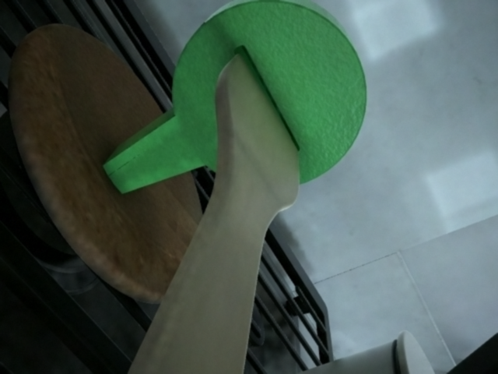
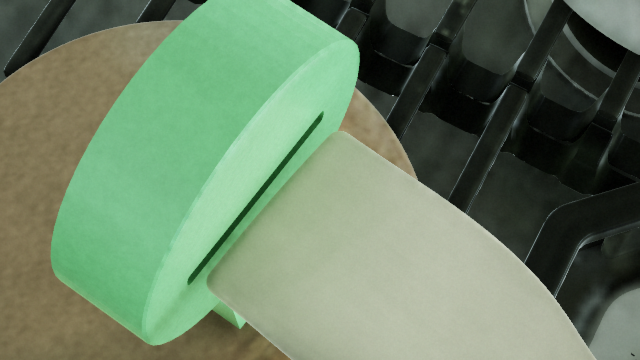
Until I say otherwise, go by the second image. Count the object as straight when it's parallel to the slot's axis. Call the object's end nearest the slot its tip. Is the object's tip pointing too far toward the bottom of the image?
No
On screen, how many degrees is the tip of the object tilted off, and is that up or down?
3°, up
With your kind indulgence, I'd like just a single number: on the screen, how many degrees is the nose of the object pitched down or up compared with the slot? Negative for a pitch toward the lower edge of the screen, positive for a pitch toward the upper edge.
+3°
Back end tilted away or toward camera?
toward
